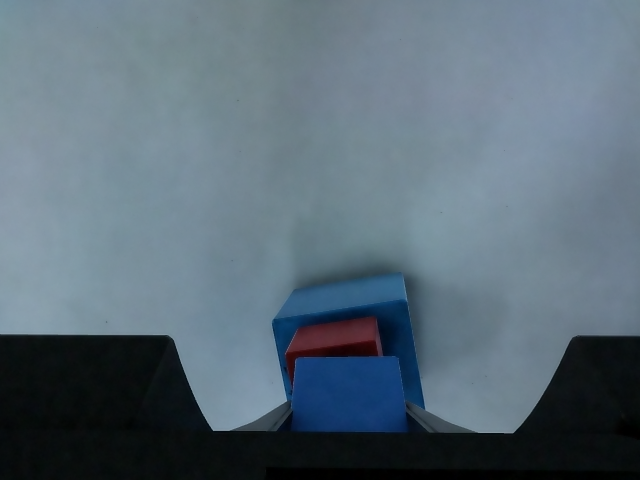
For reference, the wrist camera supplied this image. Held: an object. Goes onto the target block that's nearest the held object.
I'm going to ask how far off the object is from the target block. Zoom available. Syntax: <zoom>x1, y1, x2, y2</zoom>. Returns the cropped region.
<zoom>280, 270, 490, 480</zoom>
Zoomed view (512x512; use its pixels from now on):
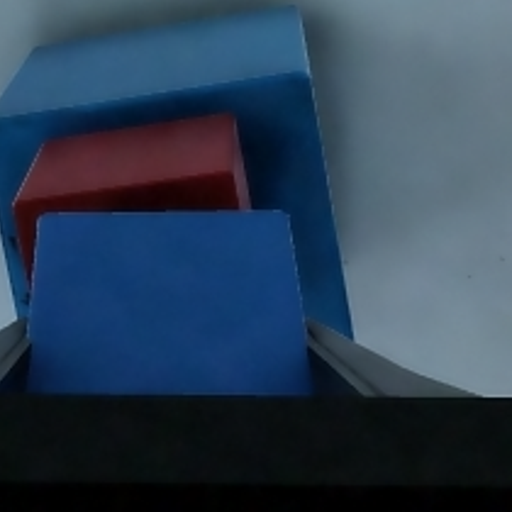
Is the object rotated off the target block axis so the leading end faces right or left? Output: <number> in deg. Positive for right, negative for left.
-7
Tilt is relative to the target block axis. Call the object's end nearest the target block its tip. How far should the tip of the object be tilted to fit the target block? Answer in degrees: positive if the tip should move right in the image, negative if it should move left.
+7°
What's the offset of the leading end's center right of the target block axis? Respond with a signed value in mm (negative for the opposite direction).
+2.8
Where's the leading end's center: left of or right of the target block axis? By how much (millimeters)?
Right, 2.8 mm
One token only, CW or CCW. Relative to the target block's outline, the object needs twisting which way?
CCW
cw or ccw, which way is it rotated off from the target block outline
cw
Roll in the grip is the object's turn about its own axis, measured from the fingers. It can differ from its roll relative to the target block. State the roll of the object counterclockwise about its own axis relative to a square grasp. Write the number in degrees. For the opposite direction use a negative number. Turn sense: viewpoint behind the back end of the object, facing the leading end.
+1
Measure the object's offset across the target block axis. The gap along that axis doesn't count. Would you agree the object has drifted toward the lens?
Yes
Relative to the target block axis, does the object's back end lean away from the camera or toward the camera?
Away
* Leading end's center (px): (164, 302)
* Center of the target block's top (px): (142, 299)
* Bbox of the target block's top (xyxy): [9, 170, 274, 422]
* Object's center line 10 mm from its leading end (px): (165, 363)
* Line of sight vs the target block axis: 24 degrees
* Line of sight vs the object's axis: 43 degrees
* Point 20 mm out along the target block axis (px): (127, 371)
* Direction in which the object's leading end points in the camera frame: [0.03, -0.47, 0.88]
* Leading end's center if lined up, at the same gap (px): (138, 319)
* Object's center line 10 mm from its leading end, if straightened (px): (158, 337)
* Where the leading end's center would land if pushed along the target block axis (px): (167, 282)
